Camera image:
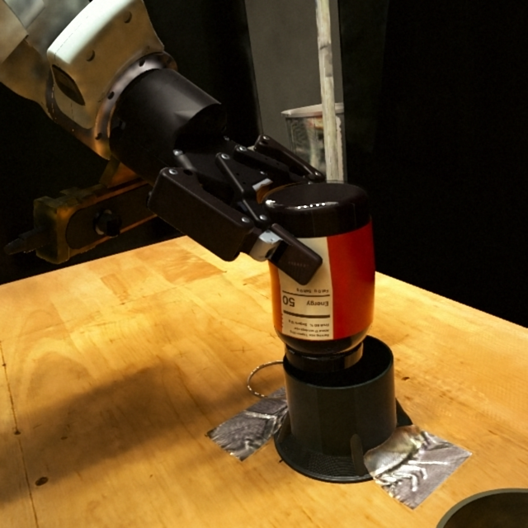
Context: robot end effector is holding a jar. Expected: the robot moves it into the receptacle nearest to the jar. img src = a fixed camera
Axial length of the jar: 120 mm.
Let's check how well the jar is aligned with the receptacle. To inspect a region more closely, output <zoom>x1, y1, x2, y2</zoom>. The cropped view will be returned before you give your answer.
<zoom>180, 140, 450, 410</zoom>
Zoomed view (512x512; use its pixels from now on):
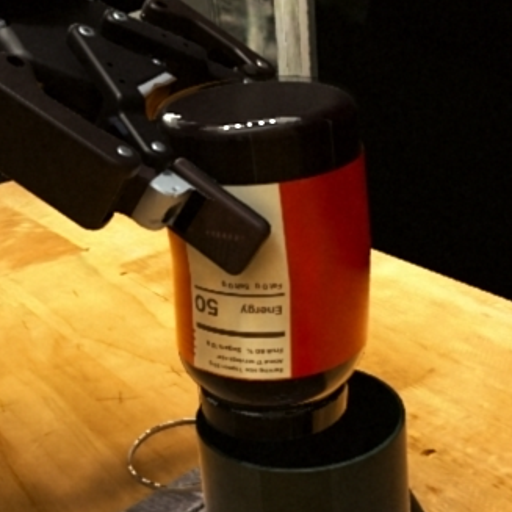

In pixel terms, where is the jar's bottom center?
(272, 401)

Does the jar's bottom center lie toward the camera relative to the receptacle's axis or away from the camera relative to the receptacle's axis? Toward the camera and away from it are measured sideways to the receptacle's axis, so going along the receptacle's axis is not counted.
Away

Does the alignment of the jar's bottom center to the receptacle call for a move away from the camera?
No

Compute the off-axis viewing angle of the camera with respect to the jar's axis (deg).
59

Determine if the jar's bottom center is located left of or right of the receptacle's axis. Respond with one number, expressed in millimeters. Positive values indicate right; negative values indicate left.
-9.5

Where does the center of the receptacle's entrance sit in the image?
(298, 411)

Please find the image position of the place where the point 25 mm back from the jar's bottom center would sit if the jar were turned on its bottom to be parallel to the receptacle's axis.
(267, 342)

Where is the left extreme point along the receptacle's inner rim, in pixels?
(199, 417)

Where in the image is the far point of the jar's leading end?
(270, 365)

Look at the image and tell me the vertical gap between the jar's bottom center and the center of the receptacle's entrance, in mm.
3.9

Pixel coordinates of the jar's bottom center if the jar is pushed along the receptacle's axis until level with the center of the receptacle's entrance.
(273, 410)

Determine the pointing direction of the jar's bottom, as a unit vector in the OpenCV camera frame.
[0.10, 0.93, 0.35]

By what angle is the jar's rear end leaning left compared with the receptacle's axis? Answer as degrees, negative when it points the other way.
-1
